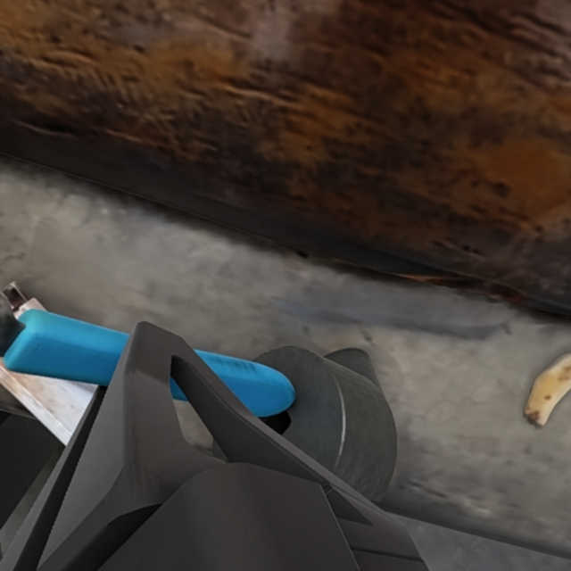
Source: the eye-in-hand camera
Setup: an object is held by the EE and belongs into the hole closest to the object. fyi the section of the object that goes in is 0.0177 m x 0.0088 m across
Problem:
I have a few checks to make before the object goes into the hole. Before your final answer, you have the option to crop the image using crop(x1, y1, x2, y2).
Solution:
crop(190, 330, 370, 510)
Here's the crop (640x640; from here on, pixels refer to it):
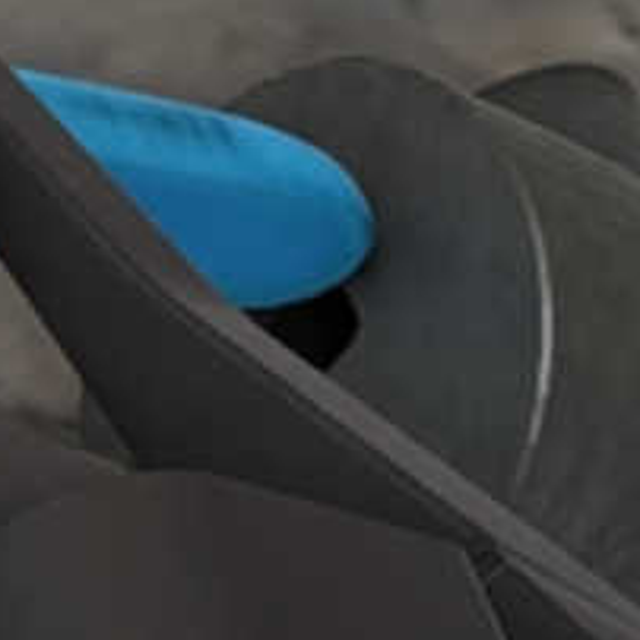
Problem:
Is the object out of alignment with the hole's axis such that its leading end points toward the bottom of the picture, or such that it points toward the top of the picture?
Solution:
up
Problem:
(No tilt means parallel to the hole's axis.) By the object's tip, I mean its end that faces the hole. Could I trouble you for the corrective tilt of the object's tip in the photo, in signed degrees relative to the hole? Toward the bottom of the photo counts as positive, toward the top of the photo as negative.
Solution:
+5°
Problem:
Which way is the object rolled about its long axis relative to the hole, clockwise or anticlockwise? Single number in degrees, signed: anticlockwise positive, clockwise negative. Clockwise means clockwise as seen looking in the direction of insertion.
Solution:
-4
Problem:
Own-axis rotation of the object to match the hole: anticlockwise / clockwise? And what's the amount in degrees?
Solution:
4 degrees anticlockwise
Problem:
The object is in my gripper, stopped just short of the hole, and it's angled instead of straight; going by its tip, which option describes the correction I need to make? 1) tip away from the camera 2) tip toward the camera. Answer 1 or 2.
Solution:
2
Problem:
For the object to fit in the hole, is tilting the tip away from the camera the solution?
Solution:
No
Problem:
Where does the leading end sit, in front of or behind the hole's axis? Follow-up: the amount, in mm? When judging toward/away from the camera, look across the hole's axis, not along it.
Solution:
3.4 mm in front
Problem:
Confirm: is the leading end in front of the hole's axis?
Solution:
yes
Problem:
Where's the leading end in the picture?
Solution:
[340, 240]
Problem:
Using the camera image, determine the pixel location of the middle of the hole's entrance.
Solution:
[289, 355]
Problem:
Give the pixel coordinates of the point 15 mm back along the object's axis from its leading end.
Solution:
[249, 220]
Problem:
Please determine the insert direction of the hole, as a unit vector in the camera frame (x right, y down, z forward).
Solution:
[0.65, 0.37, 0.66]
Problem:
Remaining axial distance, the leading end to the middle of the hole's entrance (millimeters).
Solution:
1.2 mm
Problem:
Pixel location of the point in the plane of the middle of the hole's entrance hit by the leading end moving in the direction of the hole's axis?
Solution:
[348, 243]
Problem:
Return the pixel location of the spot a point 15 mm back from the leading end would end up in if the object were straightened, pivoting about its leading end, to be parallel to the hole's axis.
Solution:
[240, 204]
